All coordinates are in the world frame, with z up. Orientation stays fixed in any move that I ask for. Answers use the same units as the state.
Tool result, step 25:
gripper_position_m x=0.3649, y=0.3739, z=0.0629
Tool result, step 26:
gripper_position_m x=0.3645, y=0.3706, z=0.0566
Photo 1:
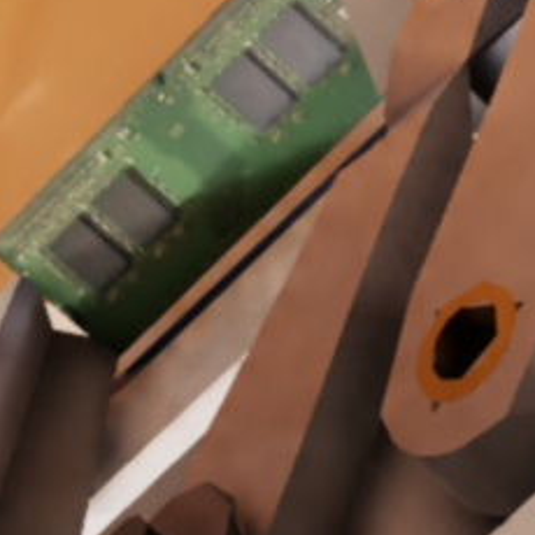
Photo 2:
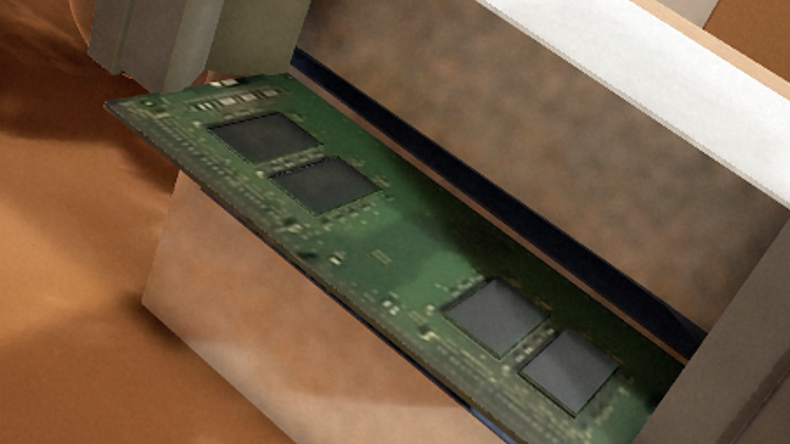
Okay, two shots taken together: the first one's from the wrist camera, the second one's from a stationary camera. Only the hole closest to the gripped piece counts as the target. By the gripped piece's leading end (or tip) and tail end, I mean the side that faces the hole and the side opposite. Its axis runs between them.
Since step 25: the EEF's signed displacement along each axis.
x=-0.0004, y=-0.0033, z=-0.0063
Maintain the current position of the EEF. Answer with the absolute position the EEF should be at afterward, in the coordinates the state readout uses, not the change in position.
x=0.3645, y=0.3706, z=0.0566
